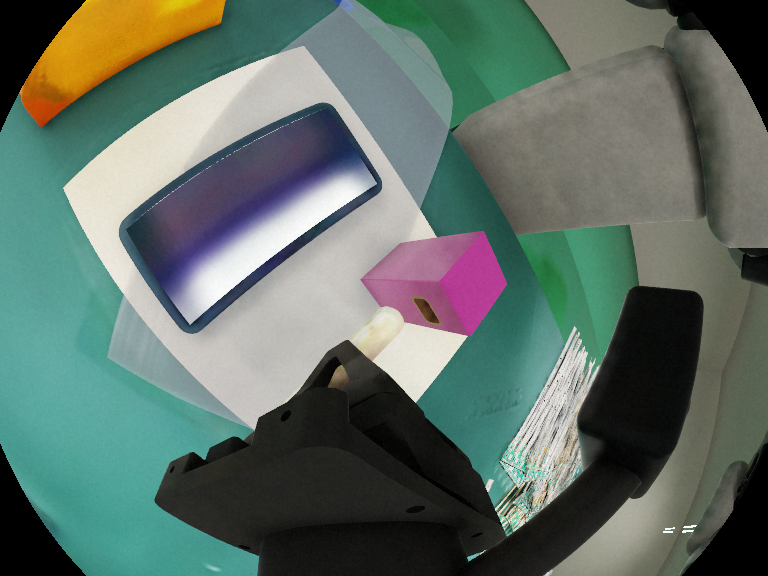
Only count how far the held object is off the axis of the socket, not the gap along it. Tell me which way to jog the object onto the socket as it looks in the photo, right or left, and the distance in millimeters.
Right, 11.5 millimeters
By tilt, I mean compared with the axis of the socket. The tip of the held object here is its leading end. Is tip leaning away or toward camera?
toward
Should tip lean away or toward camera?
away
